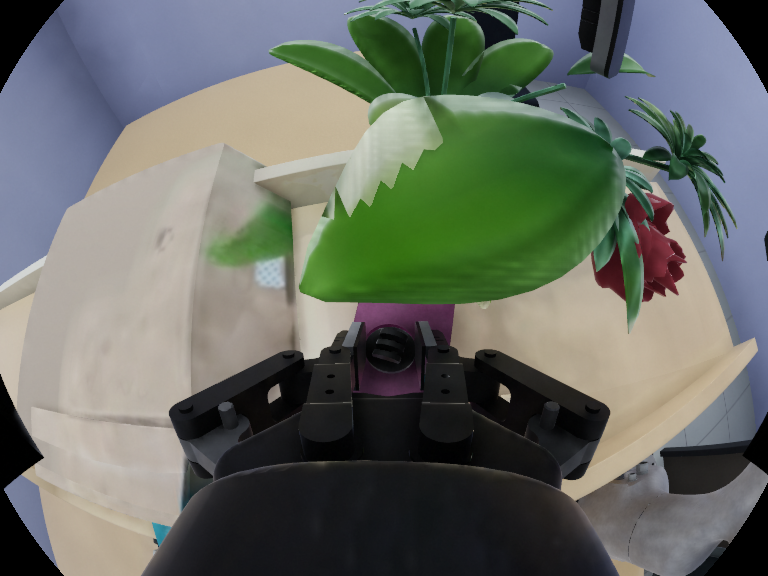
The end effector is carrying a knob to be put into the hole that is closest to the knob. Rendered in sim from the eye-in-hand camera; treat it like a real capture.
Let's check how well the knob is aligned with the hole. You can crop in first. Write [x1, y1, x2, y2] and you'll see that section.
[350, 310, 460, 420]
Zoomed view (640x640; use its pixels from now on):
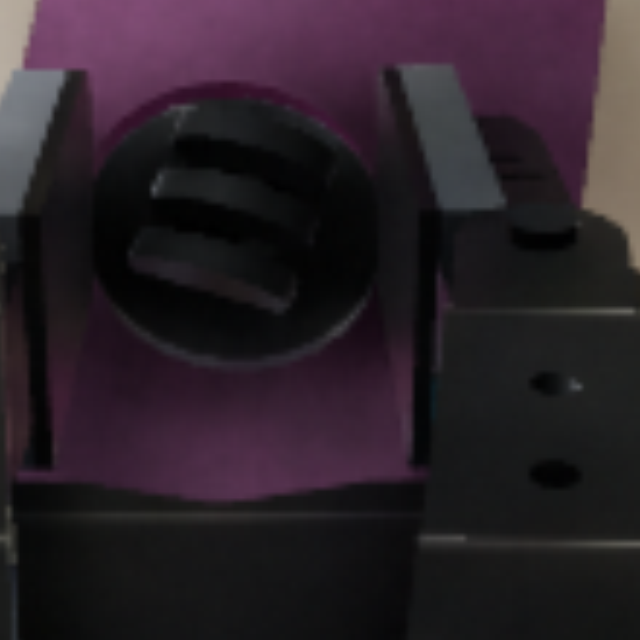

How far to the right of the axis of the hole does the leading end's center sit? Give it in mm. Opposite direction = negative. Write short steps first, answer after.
Leading end at [235, 244], hole at [229, 210]
Gap along the axis ≈ 1.0 mm
Pushed straight in, it lands at [235, 246]
Its miss has a component of 6.3 px to the right
Scale that way ≈ 10.0 px/mm
Offset = 6.3 / 10.0 = 0.6 mm
Final answer: 0.6

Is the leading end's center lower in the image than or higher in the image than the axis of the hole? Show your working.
Leading end at [235, 244], hole at [229, 210]
Gap along the axis ≈ 1.0 mm
Pushed straight in, it lands at [235, 246]
Its miss has a component of 35.8 px toward the bottom of the picture
Scale that way ≈ 9.69 px/mm
Offset = 35.8 / 9.69 = 3.7 mm
Final answer: Lower

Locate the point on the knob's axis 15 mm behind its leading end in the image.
[233, 207]

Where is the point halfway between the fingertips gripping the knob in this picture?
[233, 193]

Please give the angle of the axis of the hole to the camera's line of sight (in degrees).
13 degrees

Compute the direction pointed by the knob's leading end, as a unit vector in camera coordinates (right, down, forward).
[0.03, 0.43, 0.90]

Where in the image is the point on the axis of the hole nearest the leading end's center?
[229, 208]
